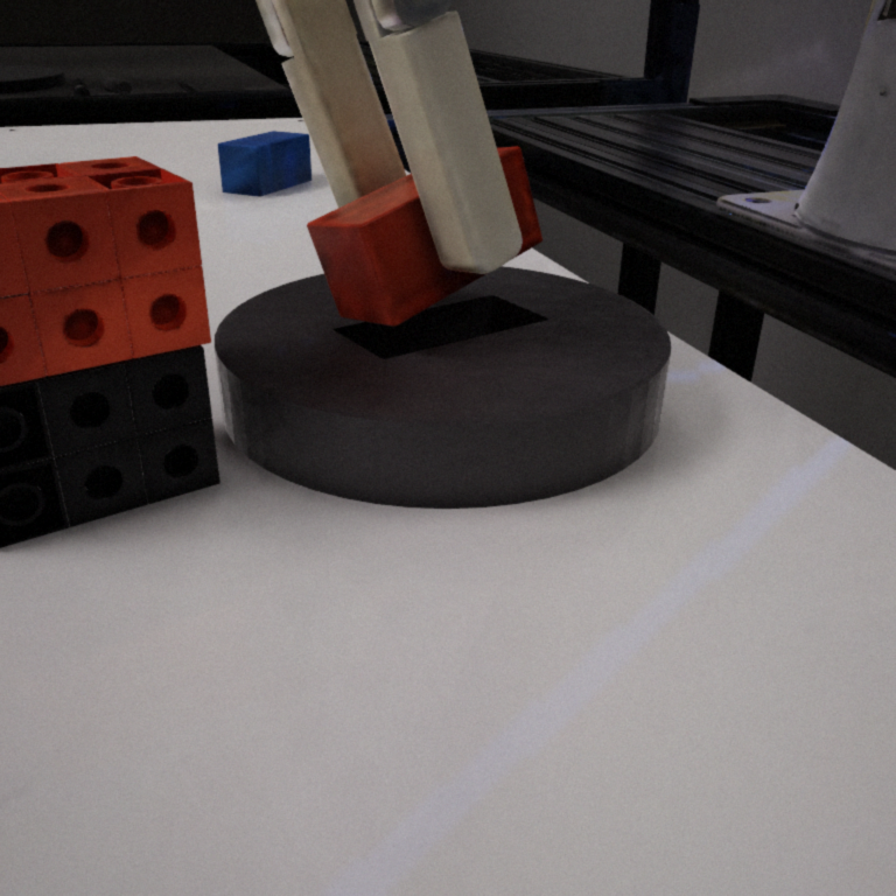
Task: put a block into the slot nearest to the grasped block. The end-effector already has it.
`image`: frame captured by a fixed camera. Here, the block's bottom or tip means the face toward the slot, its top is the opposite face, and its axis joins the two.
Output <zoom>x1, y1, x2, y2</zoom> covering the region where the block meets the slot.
<zoom>260, 30, 640, 410</zoom>
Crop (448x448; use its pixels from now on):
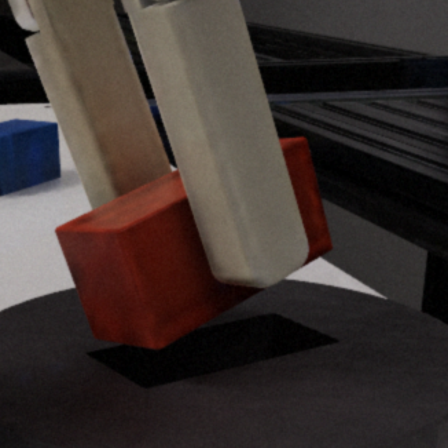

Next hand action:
Tilt the block's top 17° right, pivoting on its bottom. Roll it 5° clockwise, as seen from its top. Then guide it straight in.
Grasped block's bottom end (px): [215, 294]
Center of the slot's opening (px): [215, 347]
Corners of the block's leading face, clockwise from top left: [93, 339], [263, 245], [335, 249], [158, 352]
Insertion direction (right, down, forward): [-0.01, 0.88, 0.47]
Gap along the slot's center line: 14.1 mm
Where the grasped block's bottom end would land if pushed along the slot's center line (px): [215, 346]
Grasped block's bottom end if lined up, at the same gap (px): [216, 294]
